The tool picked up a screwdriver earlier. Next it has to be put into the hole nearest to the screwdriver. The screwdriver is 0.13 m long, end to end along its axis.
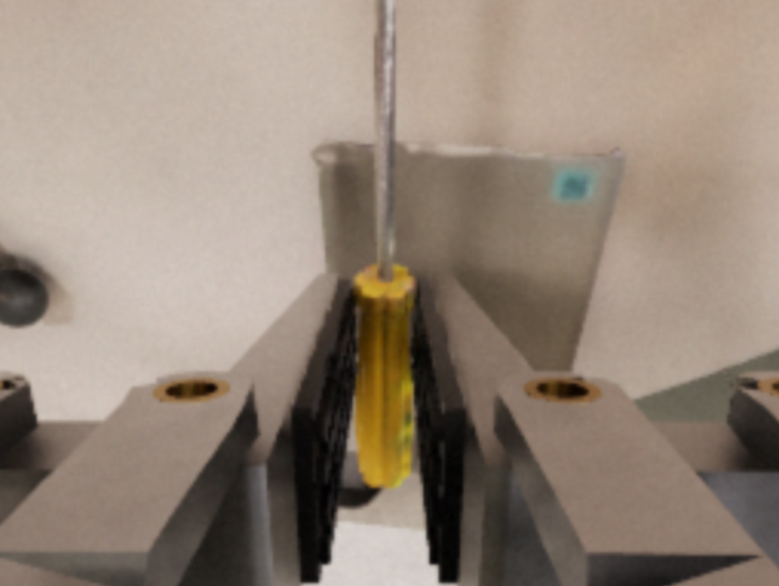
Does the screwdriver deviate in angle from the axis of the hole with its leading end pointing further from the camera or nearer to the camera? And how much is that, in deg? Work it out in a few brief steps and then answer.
Leading end at [385, 473]
50 mm back along its center line: [384, 311]
If it were straight, that would be at [385, 307]
The difference has a component of 3.8 px nearer to the camera
At about 3.22 px/mm, that's 3.8 / 3.22 = 1.2 mm
Its tail end leans asin(1.2 / 50) = 1° that way, so its leading end points further from the camera
Final answer: Further, 1°

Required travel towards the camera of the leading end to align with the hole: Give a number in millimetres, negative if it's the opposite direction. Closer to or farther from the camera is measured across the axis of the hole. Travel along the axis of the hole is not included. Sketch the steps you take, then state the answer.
Leading end at [385, 473], hole at [347, 478]
Gap along the axis ≈ 3.8 mm
Pushed straight in, it lands at [385, 482]
Its miss has a component of 5.9 px nearer to the camera
Scale that way ≈ 3.13 px/mm
Offset = 5.9 / 3.13 = 1.9 mm
Final answer: -1.9
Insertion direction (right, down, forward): [0.01, 0.68, 0.74]
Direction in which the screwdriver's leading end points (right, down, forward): [0.01, 0.66, 0.75]
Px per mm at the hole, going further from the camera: 3.1
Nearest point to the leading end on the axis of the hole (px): [347, 468]
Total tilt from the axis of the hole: 1°
